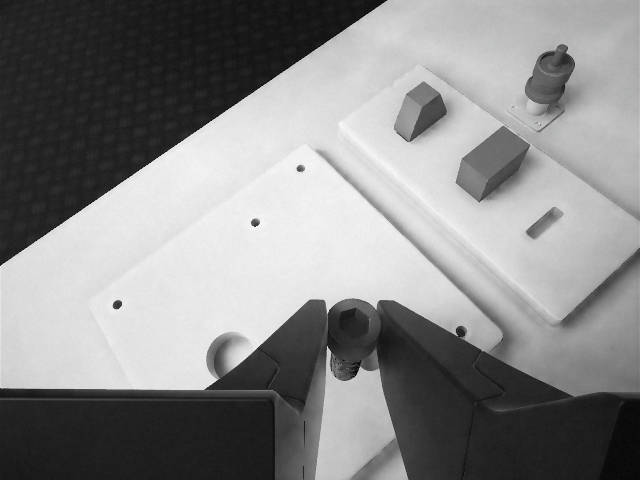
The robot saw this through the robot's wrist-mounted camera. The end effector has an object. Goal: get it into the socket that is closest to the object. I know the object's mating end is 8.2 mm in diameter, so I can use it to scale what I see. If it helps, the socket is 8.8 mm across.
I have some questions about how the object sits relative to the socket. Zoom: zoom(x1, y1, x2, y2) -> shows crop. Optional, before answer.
zoom(320, 310, 450, 440)
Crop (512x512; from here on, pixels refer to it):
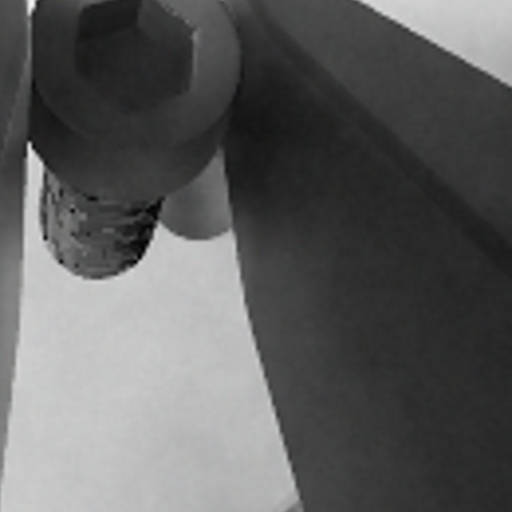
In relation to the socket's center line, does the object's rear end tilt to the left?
no
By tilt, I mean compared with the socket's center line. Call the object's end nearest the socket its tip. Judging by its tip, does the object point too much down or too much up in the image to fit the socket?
down
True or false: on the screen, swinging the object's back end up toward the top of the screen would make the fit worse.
True
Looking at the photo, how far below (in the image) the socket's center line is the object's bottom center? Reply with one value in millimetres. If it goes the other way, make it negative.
7
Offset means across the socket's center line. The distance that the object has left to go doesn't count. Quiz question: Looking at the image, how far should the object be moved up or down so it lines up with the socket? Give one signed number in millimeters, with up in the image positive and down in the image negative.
+7 mm
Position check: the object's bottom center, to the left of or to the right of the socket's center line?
left
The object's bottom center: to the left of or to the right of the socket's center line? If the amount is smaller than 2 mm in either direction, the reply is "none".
left
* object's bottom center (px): (95, 221)
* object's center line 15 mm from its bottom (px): (114, 137)
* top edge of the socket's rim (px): (196, 133)
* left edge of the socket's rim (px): (147, 187)
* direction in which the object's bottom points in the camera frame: [-0.04, 0.60, 0.80]
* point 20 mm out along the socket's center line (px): (191, 137)
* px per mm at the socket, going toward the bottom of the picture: 11.9
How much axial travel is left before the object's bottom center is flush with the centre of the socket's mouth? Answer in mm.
Hard to tell from nearly end-on: about 16 to 32 mm. A side view would help.
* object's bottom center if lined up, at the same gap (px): (189, 123)
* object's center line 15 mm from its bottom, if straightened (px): (75, 183)
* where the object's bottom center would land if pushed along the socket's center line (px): (120, 269)
